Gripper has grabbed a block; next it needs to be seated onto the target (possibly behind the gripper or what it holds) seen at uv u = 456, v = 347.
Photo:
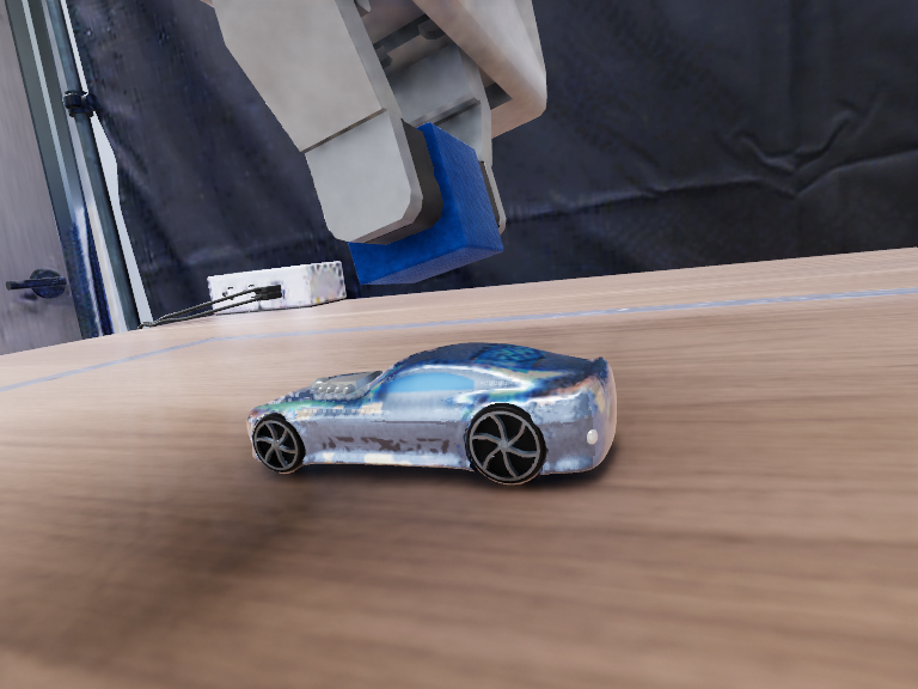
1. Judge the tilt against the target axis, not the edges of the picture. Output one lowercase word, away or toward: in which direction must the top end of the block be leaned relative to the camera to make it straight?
toward
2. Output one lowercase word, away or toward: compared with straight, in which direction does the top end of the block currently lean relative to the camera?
away
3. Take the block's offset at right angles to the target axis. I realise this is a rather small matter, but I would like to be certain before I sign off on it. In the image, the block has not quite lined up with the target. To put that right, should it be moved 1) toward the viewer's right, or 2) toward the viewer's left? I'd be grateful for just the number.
1
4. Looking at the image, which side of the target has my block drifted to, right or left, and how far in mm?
Left, 2.2 mm
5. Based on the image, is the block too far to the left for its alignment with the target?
Yes
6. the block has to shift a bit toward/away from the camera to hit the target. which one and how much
toward, 16.3 mm
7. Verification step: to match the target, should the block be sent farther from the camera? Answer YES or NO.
NO
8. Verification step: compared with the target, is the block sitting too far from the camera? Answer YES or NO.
YES
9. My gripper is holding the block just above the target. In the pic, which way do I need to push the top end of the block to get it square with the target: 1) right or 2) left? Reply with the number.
1
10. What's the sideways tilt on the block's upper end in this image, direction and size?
Left, 9°
